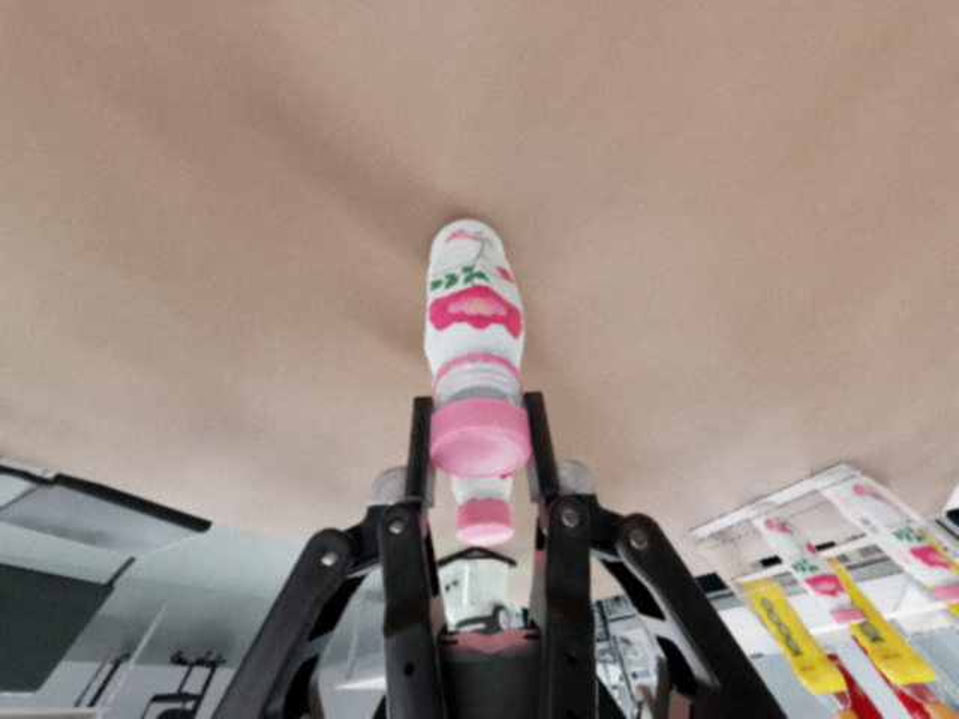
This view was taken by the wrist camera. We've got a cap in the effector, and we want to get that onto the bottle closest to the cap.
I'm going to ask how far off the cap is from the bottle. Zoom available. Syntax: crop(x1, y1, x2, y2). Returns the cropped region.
crop(370, 330, 540, 500)
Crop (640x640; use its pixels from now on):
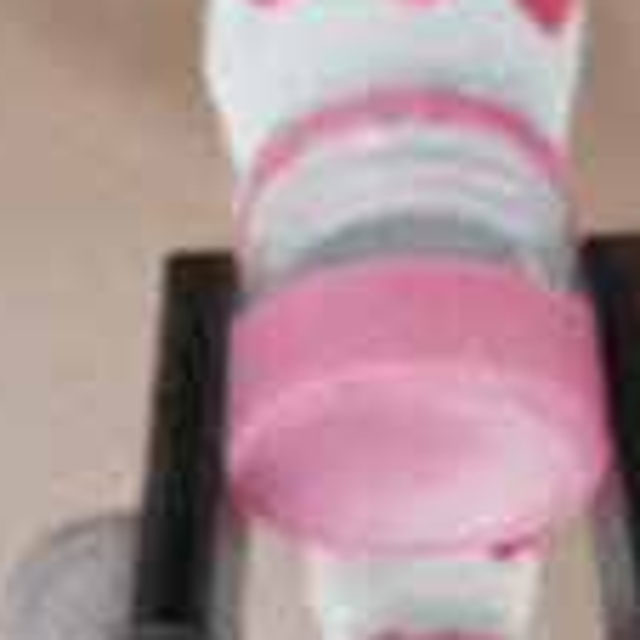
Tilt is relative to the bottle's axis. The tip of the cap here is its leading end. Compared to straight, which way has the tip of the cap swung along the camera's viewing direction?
Toward the camera
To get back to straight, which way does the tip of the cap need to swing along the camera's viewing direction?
Away from the camera
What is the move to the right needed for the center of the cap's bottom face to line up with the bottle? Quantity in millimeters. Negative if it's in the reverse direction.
0
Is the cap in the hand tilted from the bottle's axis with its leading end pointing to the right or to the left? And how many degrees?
Right, 1.2°
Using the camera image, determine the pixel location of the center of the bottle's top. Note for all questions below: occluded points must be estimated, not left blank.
(412, 311)
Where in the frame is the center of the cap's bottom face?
(413, 372)
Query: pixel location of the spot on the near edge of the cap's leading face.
(403, 253)
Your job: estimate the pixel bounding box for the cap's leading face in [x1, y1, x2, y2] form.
[216, 253, 607, 465]
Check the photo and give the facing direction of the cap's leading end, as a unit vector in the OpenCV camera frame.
[-0.04, -0.70, 0.71]
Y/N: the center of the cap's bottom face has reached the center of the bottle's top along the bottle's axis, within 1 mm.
No
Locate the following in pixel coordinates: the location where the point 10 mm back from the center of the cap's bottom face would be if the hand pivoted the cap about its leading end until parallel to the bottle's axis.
(419, 453)
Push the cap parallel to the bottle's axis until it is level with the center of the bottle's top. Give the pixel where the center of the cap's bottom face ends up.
(408, 309)
